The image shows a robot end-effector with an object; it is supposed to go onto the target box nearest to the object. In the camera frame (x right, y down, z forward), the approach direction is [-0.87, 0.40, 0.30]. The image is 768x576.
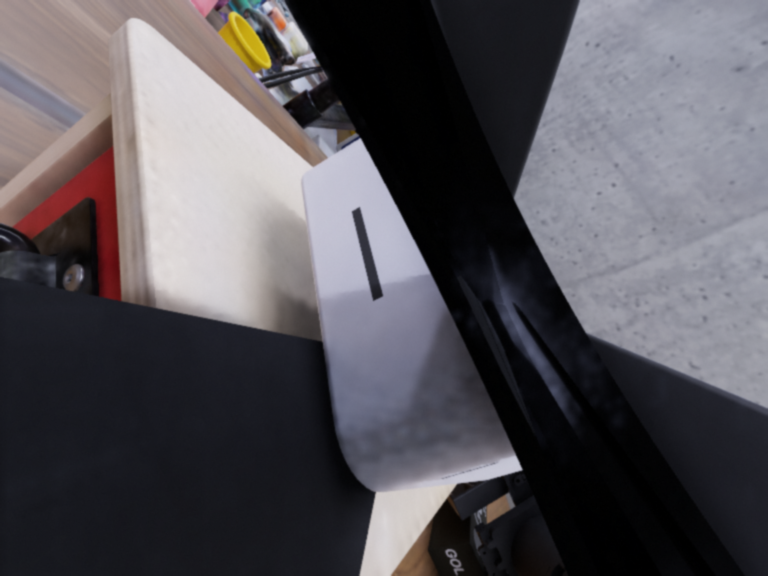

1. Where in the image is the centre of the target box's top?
(351, 316)

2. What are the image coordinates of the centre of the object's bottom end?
(407, 348)

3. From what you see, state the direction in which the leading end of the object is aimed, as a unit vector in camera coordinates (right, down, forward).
[-0.87, 0.41, 0.27]

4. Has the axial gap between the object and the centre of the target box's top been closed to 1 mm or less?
No

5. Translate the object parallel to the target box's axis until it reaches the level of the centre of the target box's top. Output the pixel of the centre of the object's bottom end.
(352, 369)

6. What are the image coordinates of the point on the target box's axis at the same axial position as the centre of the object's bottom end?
(398, 295)

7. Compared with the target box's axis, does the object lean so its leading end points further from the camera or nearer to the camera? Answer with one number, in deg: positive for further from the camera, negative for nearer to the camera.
-1

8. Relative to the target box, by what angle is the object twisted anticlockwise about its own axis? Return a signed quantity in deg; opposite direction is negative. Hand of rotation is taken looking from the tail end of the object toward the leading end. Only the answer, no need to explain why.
-13

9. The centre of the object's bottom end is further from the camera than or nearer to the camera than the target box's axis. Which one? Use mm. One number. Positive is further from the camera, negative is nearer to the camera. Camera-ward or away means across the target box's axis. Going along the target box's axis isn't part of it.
-14.6

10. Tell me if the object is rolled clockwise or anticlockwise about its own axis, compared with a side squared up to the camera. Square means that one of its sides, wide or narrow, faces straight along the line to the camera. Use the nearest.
Clockwise

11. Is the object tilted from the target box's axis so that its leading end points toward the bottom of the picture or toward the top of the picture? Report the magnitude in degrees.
Down, 1 degree

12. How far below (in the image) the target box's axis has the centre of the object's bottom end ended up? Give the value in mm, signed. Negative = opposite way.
17.3

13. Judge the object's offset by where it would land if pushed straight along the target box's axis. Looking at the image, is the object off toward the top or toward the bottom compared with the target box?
It's off toward the bottom of the image.
